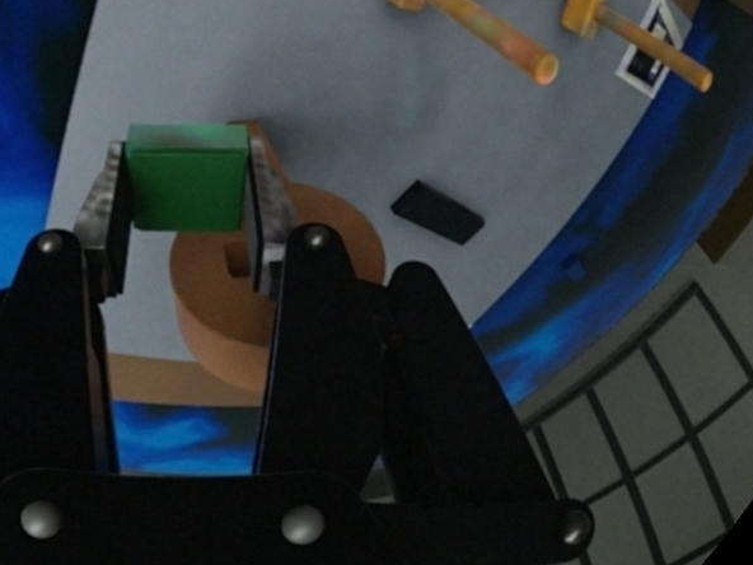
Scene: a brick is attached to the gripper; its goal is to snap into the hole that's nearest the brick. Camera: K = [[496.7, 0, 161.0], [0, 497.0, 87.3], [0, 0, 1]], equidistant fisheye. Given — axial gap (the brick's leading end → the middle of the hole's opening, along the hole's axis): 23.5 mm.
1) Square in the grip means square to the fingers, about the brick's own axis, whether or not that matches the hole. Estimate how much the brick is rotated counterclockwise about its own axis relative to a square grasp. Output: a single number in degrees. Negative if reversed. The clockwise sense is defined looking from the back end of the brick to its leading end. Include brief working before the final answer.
Across its leading end, its midline runs from [134, 219] to [240, 221]
Square in the fingers, that would run from [134, 220] to [240, 220]
So it's rolled about 1° clockwise
Answer: -1
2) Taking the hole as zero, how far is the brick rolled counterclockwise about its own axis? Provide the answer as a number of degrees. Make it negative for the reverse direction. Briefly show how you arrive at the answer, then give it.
Across its leading end, its midline runs from [134, 219] to [240, 221]
Matched to the hole, that would run from [134, 223] to [239, 217]
So it's rolled about 6° clockwise
Answer: -6
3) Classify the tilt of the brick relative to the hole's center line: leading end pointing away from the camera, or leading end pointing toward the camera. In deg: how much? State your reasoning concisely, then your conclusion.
If it were straight, the brick would be seen about 43° from end-on
It's seen about 42° from end-on
Its back end leans 43 - 42 = 1° toward the camera, so its leading end points away from the camera
Answer: 1° away
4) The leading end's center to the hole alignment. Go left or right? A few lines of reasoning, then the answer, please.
Leading end at [187, 220], hole at [278, 253]
Gap along the axis ≈ 23.5 mm
Pushed straight in, it lands at [192, 268]
Its miss has a component of 86.2 px left
Scale that way ≈ 3.0 px/mm
Offset = 86.2 / 3.0 = 28.7 mm
Answer: right
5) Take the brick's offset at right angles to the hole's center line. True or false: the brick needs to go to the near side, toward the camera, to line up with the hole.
False
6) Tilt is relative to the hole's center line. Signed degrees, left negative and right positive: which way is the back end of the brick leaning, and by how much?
+4°
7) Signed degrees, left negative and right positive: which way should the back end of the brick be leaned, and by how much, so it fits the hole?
-4°
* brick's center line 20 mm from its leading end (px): [187, 171]
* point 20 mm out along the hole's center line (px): [281, 213]
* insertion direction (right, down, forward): [0.11, 0.85, 0.52]
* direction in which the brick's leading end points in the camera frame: [0.03, 0.85, 0.53]
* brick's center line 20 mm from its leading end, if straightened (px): [181, 171]
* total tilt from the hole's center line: 4°
